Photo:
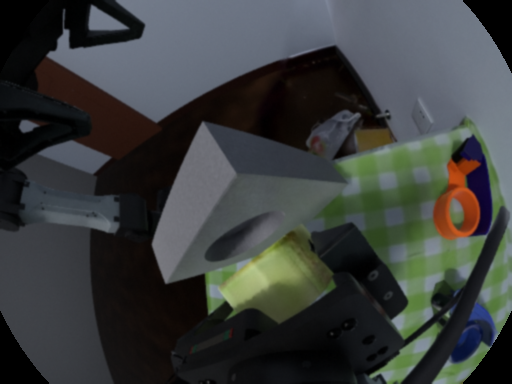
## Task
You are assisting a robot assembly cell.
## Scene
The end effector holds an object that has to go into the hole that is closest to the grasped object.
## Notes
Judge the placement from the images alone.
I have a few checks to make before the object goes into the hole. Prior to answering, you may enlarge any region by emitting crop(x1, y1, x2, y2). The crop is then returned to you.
crop(130, 150, 330, 350)
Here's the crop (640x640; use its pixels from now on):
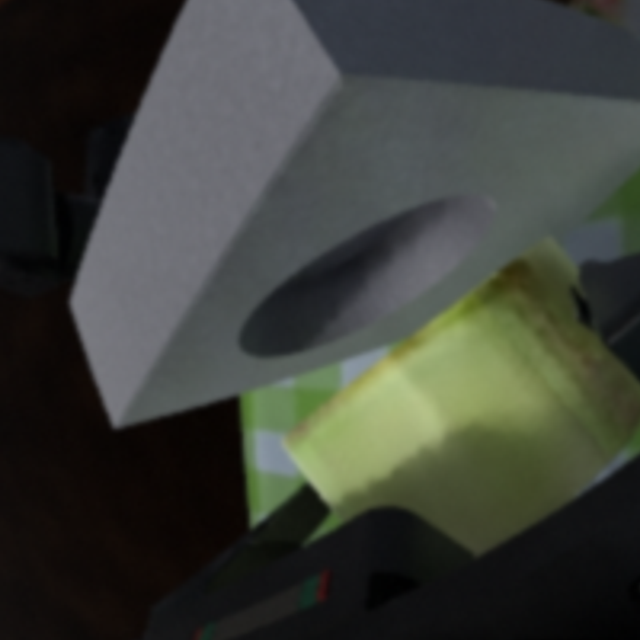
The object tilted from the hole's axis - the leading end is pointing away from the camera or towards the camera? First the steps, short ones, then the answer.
If it were straight, the object would be seen about 81° from end-on
It's seen about 87° from end-on
Its tail end leans 87 - 81 = 6° away from the camera, so its leading end points towards the camera
=> Towards
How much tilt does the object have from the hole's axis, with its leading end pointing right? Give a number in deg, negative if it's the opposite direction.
-7
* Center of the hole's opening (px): (372, 285)
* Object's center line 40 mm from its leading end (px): (519, 466)
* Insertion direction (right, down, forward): [-0.50, -0.74, 0.45]
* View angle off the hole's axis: 74 degrees
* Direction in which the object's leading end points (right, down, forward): [-0.61, -0.73, 0.32]
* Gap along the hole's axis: 26.1 mm
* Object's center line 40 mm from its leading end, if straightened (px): (505, 479)
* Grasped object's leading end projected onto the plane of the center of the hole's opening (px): (368, 259)
